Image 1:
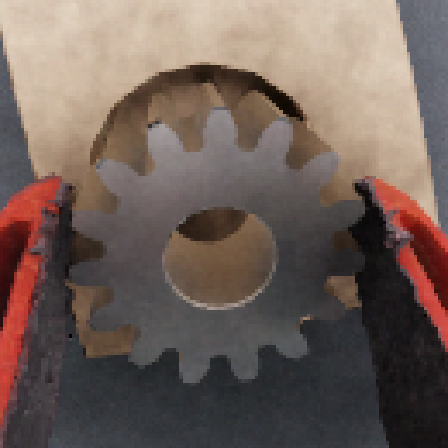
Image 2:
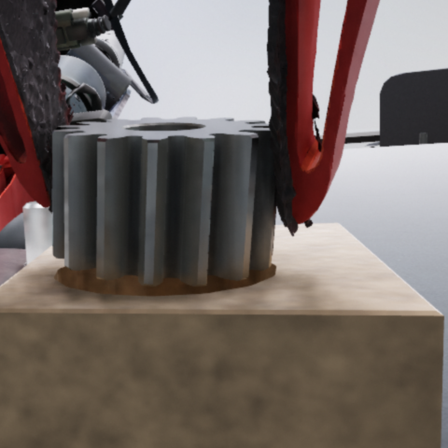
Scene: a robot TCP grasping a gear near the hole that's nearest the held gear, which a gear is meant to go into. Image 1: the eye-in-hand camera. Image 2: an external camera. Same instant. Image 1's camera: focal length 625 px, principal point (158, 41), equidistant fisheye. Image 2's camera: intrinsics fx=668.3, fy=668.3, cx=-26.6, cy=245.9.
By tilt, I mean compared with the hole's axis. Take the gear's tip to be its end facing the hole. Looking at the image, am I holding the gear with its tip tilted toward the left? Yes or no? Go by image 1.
Yes
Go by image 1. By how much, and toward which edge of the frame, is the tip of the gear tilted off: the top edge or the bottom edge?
4° toward the top edge
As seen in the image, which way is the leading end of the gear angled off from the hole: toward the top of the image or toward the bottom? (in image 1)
top
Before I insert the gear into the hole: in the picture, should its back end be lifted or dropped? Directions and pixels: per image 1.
Lifted
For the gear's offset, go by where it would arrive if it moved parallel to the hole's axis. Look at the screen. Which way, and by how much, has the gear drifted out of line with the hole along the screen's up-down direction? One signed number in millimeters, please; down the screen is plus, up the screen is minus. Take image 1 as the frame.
+2.2 mm
